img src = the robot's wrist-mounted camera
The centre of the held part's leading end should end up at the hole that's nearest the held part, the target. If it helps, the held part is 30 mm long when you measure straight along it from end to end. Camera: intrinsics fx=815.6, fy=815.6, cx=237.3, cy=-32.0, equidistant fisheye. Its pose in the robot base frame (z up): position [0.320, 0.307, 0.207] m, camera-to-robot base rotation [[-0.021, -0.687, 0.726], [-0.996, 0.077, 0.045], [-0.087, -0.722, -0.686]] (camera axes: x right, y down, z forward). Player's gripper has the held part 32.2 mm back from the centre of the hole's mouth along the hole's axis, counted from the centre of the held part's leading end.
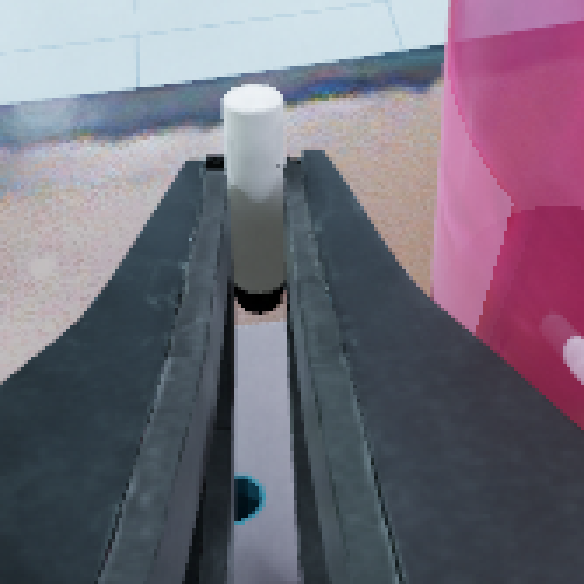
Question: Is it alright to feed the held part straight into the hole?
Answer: Not yet. Shift the held part 4.4 mm left and 6.1 mm to the near side. Then push it straight in.
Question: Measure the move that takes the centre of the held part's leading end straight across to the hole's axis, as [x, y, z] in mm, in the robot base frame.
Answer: [-5.5, 4.2, 3.1]
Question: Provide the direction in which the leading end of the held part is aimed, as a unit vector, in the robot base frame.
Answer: [-0.43, 0.05, -0.90]
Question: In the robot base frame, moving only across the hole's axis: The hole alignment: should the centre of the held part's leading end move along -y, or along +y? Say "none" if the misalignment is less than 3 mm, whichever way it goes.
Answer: +y
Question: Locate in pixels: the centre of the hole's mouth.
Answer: (233, 498)
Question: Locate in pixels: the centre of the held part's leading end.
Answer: (259, 308)
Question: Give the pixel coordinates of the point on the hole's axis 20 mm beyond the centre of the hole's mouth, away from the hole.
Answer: (228, 409)
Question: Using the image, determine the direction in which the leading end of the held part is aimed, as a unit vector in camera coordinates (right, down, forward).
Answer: [0.04, 0.95, 0.30]
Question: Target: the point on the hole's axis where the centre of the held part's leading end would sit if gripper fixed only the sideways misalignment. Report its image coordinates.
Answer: (224, 342)
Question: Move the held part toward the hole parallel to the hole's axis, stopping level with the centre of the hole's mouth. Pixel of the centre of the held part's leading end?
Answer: (262, 466)
